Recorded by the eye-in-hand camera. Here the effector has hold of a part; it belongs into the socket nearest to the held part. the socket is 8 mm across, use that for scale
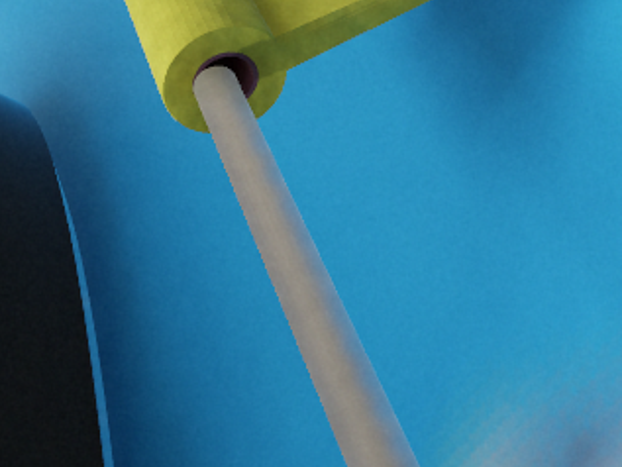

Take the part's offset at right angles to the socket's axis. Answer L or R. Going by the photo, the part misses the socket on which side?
L
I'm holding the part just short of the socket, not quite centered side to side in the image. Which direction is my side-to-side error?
Leftward.
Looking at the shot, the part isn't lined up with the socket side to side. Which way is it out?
Left
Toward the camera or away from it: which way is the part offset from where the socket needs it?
Toward
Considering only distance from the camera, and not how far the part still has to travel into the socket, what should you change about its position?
Move it farther from the camera
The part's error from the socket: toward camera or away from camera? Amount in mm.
Toward camera, 1.7 mm.
